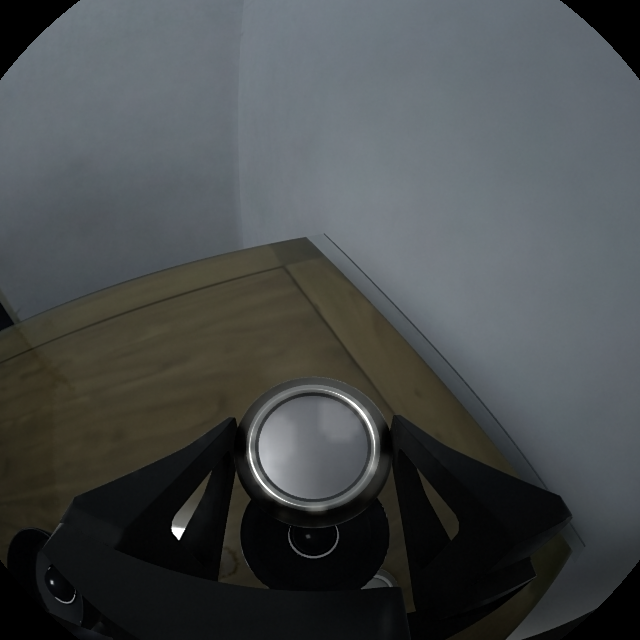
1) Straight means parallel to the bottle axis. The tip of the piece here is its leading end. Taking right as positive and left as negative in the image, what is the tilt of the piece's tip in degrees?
4°
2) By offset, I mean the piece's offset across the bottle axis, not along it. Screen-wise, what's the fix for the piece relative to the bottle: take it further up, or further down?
Take it further down on the screen.
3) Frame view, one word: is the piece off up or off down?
up
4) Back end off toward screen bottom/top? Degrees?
Toward screen bottom, 6°
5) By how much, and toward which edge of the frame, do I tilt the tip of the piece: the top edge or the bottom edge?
6° toward the bottom edge
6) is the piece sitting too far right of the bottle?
no
